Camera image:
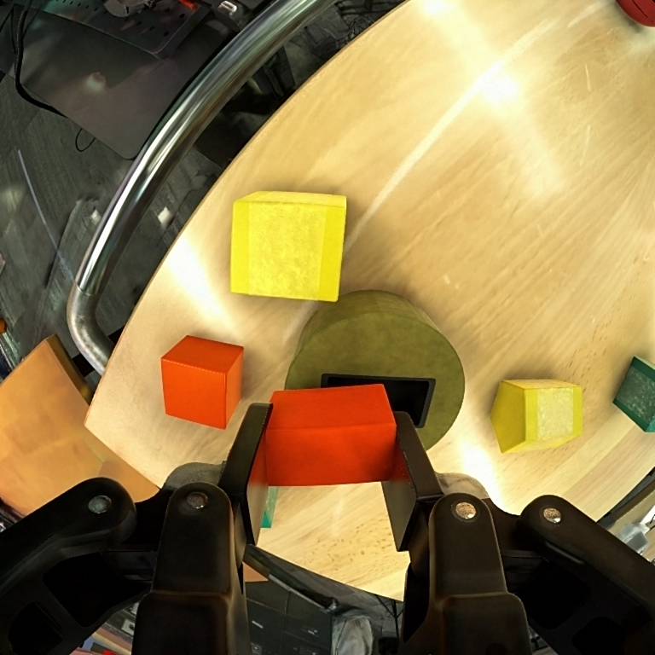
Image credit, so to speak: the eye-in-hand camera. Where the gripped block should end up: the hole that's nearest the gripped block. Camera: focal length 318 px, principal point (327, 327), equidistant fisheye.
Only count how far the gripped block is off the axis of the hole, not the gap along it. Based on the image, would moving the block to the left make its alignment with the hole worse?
Yes
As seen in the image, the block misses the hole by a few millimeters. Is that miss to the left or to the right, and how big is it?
To the left, 17.1 mm
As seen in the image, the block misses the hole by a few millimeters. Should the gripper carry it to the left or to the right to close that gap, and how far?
To the right, 17.1 mm
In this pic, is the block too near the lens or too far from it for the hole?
Too near
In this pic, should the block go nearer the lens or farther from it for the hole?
Farther
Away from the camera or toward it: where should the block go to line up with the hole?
Away from it
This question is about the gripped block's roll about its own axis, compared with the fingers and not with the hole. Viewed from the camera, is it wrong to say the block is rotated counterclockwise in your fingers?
No
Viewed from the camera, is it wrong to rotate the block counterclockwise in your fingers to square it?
Yes
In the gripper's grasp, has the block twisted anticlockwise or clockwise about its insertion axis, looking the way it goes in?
Anticlockwise
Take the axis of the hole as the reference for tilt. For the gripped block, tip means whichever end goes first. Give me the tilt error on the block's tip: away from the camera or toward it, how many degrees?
Away from the camera, 3°
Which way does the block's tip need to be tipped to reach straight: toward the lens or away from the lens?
Toward the lens, by 3°.
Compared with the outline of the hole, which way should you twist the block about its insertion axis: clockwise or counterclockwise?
Twist it clockwise.
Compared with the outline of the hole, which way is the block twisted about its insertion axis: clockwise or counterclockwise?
It's twisted counterclockwise.
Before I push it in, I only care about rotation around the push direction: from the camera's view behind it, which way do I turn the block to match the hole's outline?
Clockwise
